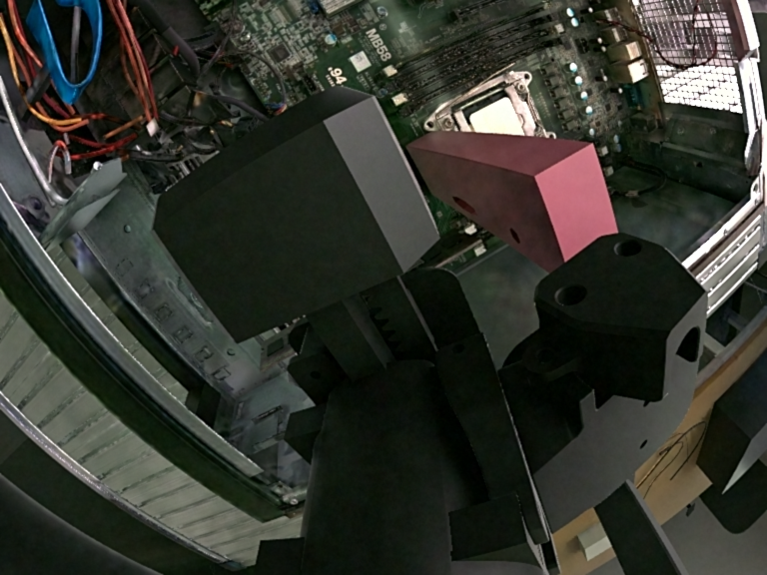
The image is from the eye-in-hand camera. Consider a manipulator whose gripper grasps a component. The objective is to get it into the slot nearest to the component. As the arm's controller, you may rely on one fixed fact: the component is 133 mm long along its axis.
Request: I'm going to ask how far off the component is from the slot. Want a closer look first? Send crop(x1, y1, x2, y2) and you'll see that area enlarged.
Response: crop(370, 130, 530, 290)
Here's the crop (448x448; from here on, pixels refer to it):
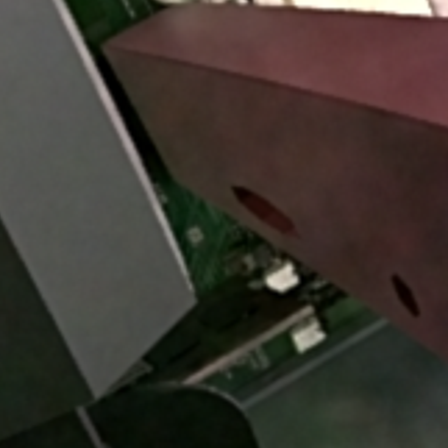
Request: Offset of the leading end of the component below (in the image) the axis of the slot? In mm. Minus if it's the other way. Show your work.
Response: Leading end at (274, 290), slot at (262, 210)
Gap along the axis ≈ 7.3 mm
Pushed straight in, it lands at (304, 272)
Its miss has a component of 74.8 px toward the bottom of the picture
Scale that way ≈ 4.94 px/mm
Offset = 74.8 / 4.94 = 15.1 mm
Answer: 15.1
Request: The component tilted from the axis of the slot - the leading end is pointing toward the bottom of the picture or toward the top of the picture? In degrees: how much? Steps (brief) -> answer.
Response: Leading end at (274, 290)
30 mm back along its center line: (148, 365)
If it were straight, that would be at (146, 366)
The difference has a component of 0.6 px toward the top of the picture
At about 5.08 px/mm, that's 0.6 / 5.08 = 0.1 mm
Its tail end leans asin(0.1 / 30) = 0° that way
Answer: 0°
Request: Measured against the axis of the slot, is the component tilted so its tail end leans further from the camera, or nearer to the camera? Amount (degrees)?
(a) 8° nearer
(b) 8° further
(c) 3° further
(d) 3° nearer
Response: a
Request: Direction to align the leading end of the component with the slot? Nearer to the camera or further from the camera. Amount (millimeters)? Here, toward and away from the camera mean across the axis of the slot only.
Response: Unclear from this view: somewhere between 2.0 mm further and 14.0 mm further. I'd look again from closer, or from another side.
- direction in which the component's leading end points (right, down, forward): [0.86, -0.51, 0.06]
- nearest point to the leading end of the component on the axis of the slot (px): (233, 227)
